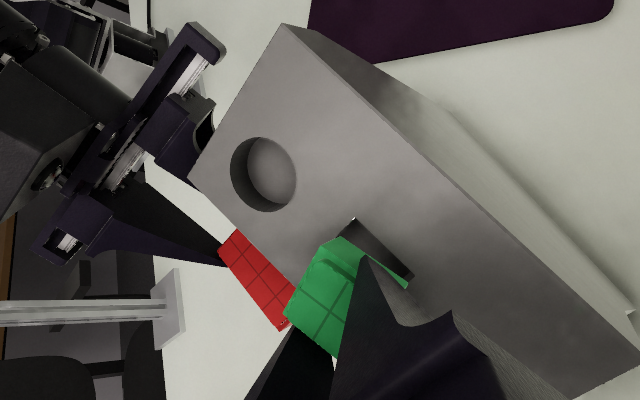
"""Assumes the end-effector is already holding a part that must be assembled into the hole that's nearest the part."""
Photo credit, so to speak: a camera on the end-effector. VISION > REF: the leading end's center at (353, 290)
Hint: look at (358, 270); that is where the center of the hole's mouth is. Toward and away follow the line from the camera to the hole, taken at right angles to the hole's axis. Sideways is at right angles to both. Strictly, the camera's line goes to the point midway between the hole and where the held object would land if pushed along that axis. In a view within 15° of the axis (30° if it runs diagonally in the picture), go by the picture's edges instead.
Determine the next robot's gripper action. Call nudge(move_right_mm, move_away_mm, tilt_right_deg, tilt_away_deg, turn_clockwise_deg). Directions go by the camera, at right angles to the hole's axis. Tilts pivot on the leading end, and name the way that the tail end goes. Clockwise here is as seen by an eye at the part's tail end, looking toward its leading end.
nudge(-3.0, -0.1, 6, 8, 14)
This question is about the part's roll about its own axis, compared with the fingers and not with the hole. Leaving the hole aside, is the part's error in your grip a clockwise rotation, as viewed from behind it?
No
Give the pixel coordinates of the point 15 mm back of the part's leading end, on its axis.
(339, 303)
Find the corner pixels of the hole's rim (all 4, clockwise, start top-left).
(354, 216), (415, 275), (362, 321), (307, 266)
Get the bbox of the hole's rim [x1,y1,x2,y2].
[307, 216, 415, 321]
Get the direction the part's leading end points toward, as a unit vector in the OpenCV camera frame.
[0.41, -0.09, 0.91]
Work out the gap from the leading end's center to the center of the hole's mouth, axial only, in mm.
14.2
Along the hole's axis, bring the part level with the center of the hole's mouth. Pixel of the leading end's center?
(364, 275)
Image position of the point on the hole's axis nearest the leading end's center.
(347, 285)
